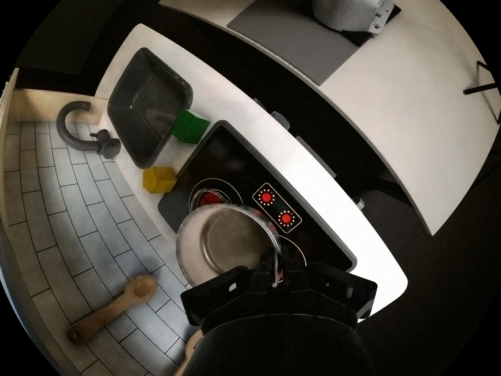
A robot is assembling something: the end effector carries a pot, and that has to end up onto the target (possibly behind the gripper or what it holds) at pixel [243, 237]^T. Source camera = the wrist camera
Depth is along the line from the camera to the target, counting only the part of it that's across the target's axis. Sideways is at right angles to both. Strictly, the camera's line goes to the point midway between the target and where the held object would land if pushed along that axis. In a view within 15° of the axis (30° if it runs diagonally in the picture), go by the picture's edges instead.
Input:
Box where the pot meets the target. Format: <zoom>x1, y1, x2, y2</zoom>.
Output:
<zoom>110, 50, 400, 340</zoom>
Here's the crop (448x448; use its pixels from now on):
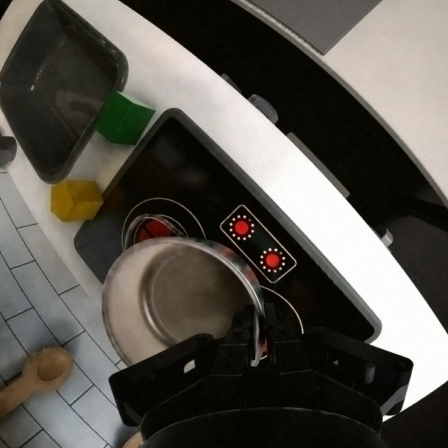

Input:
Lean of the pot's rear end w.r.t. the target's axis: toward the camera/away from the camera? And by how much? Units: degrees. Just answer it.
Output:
Toward, 7°

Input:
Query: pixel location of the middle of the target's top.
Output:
(206,290)

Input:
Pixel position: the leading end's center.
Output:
(199,302)

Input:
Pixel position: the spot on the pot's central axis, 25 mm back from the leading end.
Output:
(188,312)

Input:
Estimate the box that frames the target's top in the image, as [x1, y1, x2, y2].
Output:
[75, 113, 377, 414]

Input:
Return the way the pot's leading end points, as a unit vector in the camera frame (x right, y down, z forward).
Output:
[0.26, -0.03, 0.97]

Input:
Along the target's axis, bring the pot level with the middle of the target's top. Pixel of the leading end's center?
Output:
(207,292)

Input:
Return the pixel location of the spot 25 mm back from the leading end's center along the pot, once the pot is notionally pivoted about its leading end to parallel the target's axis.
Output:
(187,315)

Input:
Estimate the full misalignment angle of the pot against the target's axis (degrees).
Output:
7°

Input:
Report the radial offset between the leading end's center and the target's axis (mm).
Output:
2.1 mm
